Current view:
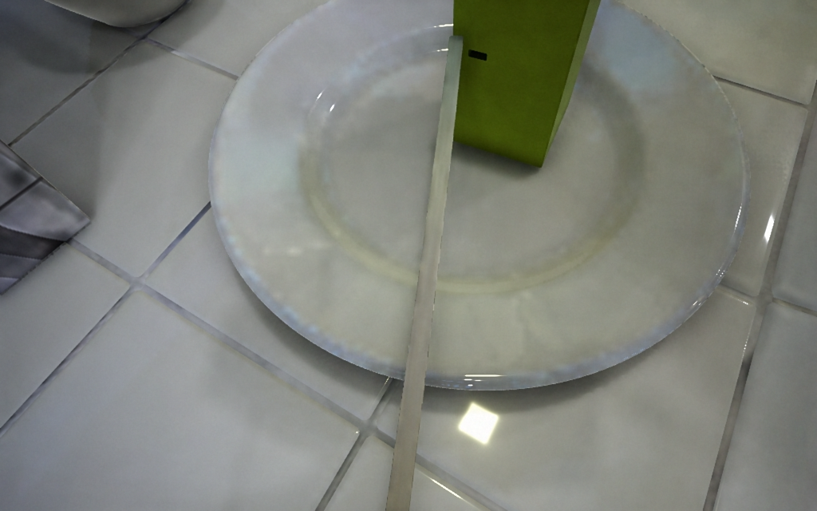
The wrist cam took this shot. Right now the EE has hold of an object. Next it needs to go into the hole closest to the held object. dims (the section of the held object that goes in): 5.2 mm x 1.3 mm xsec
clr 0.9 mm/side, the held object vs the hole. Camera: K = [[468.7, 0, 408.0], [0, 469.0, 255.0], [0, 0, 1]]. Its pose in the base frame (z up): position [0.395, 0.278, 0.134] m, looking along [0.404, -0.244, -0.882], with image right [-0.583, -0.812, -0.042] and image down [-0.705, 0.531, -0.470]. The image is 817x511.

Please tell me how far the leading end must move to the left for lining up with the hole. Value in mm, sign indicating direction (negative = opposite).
-9.3

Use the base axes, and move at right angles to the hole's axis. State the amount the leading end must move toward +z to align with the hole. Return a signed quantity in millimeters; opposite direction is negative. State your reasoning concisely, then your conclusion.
Move to the right ≈ 9.3 mm, along [-0.81, -0.45, -0.39]
Move away from the viewer ≈ 2.4 mm, along [0.34, 0.19, -0.92]
z: 9.3 × -0.39 + 2.4 × -0.92 = -5.8 mm
Answer: -5.8

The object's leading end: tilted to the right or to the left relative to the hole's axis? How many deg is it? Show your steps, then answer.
Leading end at (456, 37)
50 mm back along its center line: (441, 153)
If it were straight, that would be at (391, 140)
The difference has a component of 49.0 px to the right
At about 3.41 px/mm, that's 49.0 / 3.41 = 14.4 mm
Its back end leans asin(14.4 / 50) = 17° that way, so its leading end points to the left
Answer: 17 degrees left

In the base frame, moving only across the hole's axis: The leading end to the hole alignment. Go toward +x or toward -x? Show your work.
Move to the right ≈ 9.3 mm, along [-0.81, -0.45, -0.39]
Move away from the viewer ≈ 2.4 mm, along [0.34, 0.19, -0.92]
x: 9.3 × -0.81 + 2.4 × 0.34 = -6.7 mm
Answer: -x

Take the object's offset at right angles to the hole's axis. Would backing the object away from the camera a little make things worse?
No

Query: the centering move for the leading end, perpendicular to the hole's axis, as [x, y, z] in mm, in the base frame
[-6.7, -3.7, -5.8]

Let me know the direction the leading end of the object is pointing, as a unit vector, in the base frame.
[0.73, -0.69, 0.02]

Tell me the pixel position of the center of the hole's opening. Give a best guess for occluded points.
(477, 55)

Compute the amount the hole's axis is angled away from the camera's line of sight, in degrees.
42

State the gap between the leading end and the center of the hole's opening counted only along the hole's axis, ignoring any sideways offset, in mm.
1.3

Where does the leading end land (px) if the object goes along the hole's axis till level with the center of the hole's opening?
(458, 34)
